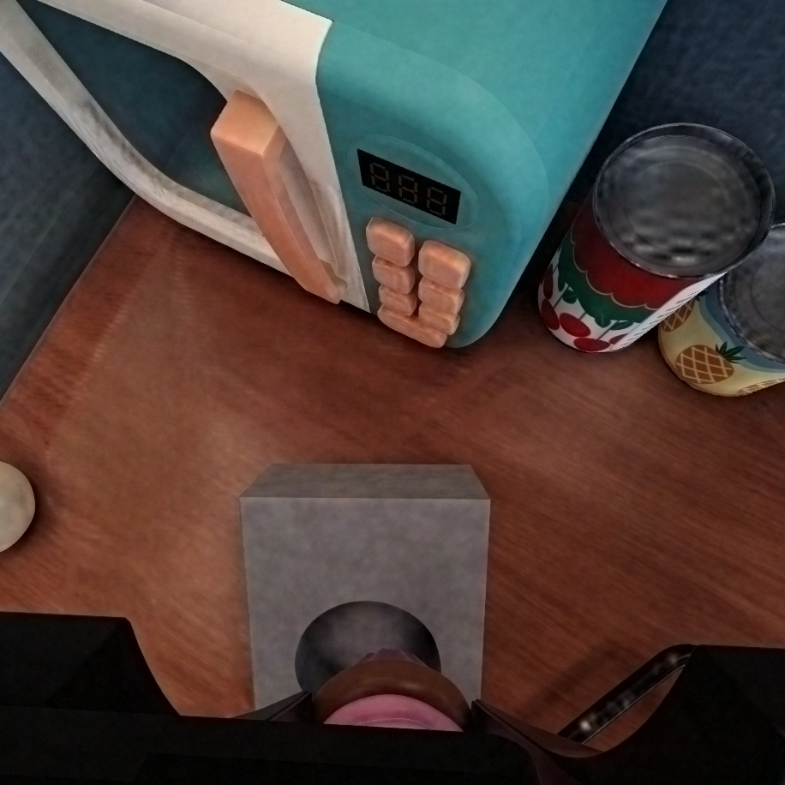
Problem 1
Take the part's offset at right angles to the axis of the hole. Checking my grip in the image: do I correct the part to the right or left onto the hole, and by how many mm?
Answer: Left, 8.3 mm
